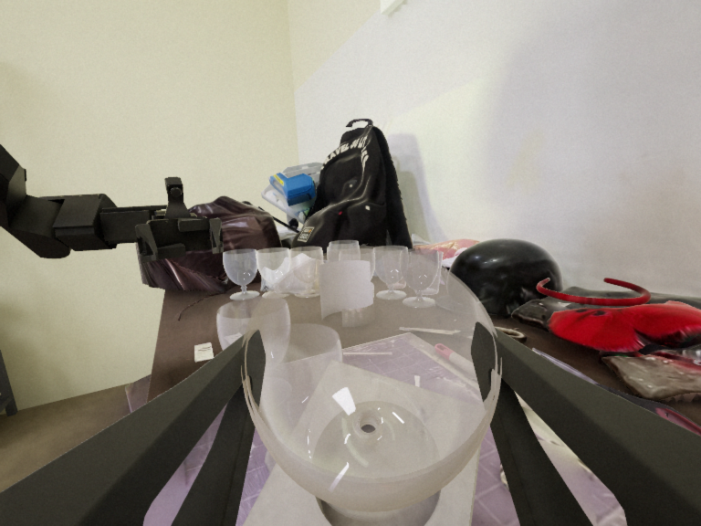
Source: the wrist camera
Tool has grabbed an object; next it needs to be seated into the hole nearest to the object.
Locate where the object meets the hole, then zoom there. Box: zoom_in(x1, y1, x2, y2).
zoom_in(180, 186, 520, 526)
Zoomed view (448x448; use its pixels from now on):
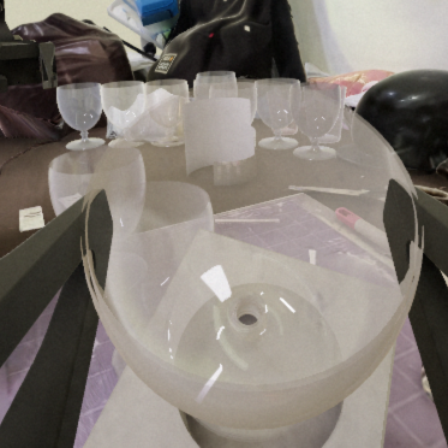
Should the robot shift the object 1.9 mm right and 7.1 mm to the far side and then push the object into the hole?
Not yet. That move goes the wrong way. Tilt the object's rear end 3.0° left and 8.1° to the far side, pivoting on its leading end. Move the object 1.9 mm right and 7.1 mm to the near side. Then guide it straight in.
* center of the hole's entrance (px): (257, 364)
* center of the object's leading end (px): (247, 334)
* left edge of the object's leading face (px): (163, 348)
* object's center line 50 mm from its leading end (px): (248, 288)
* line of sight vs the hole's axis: 19.4°
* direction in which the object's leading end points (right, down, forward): [0.04, 0.68, 0.73]
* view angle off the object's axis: 14.6°
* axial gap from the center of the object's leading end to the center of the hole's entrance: 11.3 mm
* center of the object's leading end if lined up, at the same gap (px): (255, 353)
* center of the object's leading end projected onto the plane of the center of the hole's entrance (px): (249, 346)
